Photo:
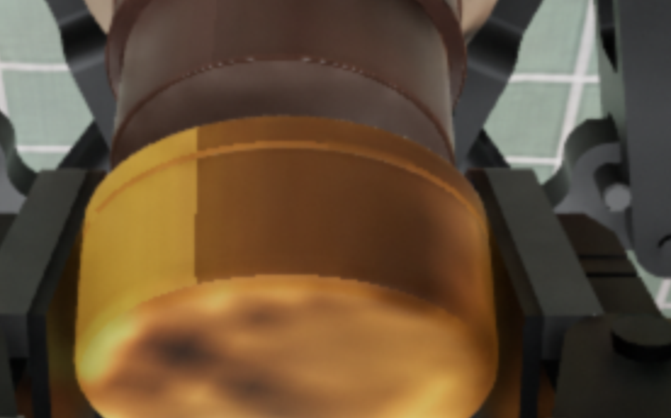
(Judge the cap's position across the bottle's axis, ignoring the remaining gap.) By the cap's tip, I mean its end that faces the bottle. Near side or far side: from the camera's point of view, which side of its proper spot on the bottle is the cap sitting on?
Far side

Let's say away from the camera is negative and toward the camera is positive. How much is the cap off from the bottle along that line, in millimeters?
-3.2 mm

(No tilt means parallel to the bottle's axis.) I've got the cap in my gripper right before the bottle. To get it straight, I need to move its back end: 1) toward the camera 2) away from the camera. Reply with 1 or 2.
1

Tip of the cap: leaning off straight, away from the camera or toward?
Toward
